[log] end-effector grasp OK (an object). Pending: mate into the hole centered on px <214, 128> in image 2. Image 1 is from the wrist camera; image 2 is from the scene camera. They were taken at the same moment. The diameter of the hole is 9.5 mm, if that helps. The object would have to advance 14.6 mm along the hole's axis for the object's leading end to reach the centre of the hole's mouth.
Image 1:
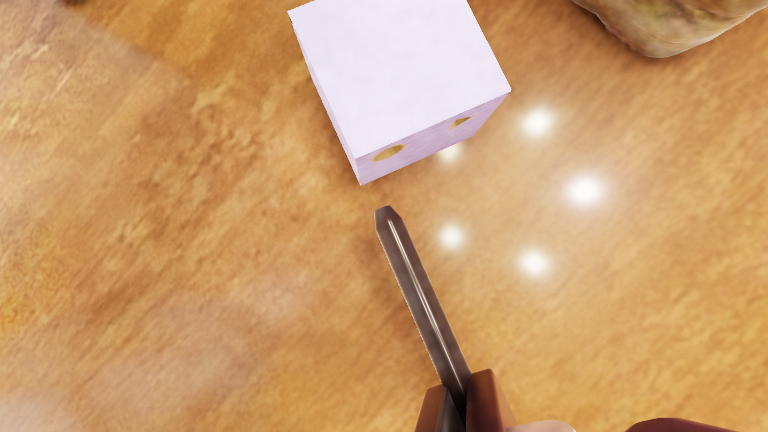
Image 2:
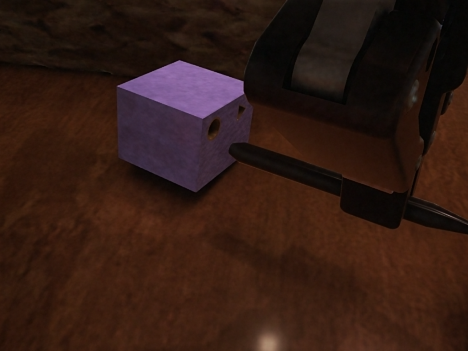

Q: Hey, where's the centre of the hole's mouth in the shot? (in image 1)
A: (388, 153)
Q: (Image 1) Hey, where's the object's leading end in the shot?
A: (382, 209)
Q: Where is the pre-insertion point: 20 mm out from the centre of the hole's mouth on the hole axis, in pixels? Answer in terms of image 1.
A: (416, 213)
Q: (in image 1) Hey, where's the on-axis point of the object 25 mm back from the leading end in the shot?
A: (416, 287)
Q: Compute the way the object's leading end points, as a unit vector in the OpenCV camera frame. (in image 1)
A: [-0.40, -0.90, 0.16]
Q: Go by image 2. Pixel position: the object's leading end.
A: (231, 148)
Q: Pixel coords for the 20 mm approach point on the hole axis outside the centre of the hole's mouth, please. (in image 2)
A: (253, 143)
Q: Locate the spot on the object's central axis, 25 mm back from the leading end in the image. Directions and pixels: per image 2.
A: (285, 166)
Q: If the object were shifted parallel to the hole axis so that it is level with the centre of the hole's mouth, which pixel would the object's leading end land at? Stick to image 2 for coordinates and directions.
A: (203, 137)
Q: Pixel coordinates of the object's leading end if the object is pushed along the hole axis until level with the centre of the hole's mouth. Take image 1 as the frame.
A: (362, 165)
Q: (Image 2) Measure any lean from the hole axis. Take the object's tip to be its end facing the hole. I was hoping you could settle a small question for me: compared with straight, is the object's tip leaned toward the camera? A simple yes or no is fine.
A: No
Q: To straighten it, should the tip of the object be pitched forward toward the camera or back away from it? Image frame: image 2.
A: The tip should be pitched forward toward the camera.
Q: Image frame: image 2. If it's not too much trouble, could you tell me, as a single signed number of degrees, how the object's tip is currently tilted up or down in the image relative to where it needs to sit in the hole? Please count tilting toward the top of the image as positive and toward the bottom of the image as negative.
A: -3°
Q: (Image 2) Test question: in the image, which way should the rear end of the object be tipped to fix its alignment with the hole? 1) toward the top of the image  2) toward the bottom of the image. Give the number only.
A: 2
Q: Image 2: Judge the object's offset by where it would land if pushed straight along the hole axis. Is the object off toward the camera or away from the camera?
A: toward the camera
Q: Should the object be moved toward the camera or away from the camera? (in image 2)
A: away from the camera
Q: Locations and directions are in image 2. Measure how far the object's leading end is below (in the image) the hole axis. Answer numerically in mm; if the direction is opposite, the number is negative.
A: 5.3
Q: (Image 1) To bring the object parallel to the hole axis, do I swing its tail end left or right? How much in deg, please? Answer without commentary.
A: 1 deg right
